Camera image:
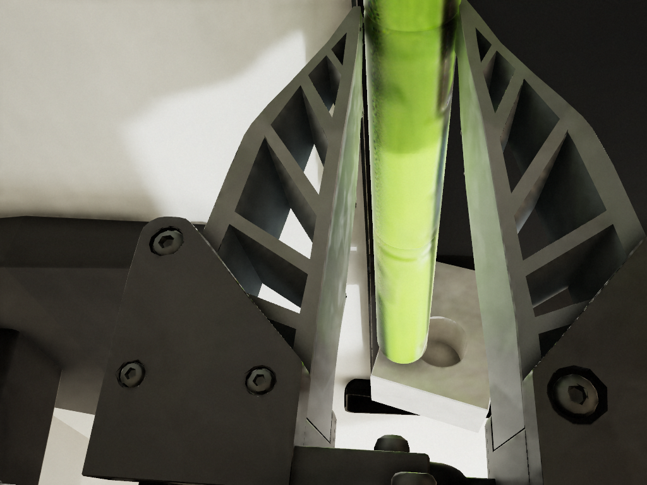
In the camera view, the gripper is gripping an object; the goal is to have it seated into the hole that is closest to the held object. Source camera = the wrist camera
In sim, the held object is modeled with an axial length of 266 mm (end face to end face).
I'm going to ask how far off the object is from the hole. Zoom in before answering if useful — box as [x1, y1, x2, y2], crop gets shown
[310, 260, 510, 460]
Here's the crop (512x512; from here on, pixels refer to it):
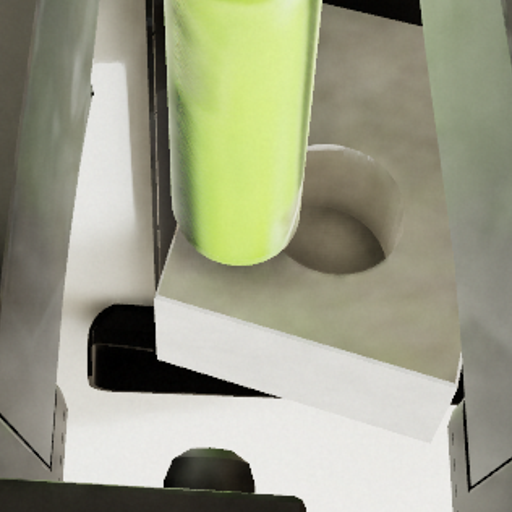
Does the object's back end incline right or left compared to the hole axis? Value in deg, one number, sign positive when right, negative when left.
-1
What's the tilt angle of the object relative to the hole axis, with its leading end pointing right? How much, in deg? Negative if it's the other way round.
1
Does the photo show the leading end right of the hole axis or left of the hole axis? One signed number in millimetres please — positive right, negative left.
-13.9
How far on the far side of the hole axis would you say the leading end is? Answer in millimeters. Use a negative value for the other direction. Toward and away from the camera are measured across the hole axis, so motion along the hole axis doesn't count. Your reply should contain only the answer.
-4.8
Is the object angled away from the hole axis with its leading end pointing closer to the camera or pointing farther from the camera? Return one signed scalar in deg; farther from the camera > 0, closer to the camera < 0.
-4
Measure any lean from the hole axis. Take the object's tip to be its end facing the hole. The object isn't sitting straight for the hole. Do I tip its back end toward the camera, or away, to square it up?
Toward
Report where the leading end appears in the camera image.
(237, 212)
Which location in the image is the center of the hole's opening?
(332, 207)
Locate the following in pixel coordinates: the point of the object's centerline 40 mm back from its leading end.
(242, 61)
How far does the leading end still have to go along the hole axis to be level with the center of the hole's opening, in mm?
3.2 mm
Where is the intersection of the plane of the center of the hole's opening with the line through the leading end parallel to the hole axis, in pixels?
(236, 221)
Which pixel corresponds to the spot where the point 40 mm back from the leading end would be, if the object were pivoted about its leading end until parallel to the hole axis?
(246, 81)
